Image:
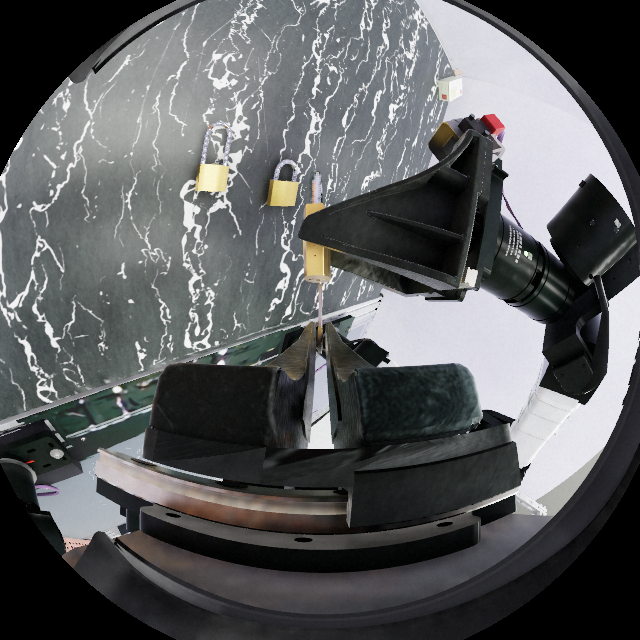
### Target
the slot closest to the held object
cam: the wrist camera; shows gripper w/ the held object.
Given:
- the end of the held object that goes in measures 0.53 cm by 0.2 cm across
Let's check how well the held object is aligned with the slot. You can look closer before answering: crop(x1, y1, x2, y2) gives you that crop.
crop(270, 250, 370, 350)
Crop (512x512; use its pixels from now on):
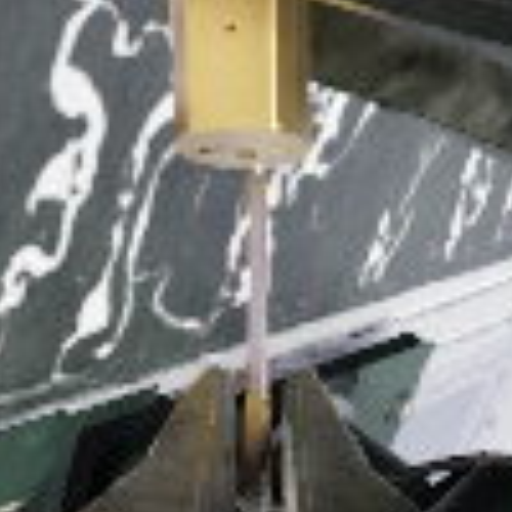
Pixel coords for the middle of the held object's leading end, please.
(257, 171)
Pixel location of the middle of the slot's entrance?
(244, 153)
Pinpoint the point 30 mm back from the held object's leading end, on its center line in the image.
(257, 428)
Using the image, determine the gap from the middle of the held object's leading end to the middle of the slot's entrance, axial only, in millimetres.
2 mm
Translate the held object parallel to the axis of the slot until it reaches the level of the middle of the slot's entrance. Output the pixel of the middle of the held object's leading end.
(257, 153)
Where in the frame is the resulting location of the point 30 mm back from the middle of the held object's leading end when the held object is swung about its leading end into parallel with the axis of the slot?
(261, 426)
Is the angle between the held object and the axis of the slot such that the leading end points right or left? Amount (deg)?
Right, 0.9°
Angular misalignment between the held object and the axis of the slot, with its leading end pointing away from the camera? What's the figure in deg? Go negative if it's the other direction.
+3.5
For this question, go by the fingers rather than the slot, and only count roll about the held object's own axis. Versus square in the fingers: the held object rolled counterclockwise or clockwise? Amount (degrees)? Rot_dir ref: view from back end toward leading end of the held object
Can't tell exactly from this view: probably between 7.0° clockwise and 46.0° counterclockwise. I'd look again from closer, or from another side.
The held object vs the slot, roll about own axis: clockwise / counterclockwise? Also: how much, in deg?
Can't tell exactly from this view: somewhere between 13.0° clockwise and 40.0° counterclockwise. I'd look again from closer, or from another side.
